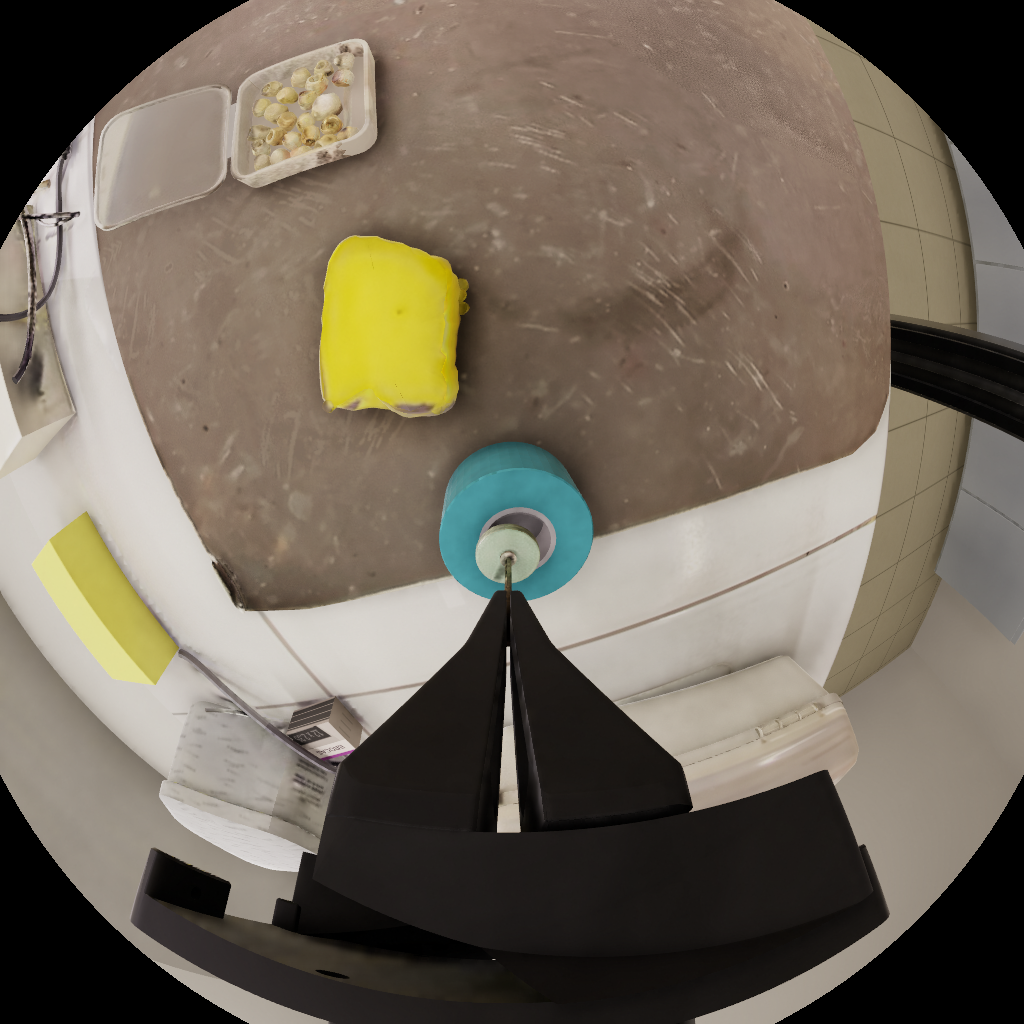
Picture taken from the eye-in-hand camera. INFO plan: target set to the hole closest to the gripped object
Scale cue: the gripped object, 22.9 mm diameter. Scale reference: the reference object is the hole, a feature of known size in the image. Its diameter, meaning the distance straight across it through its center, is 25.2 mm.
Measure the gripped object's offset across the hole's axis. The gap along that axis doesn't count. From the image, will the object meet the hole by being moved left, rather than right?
No
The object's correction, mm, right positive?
4.3 mm
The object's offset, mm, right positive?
-4.3 mm
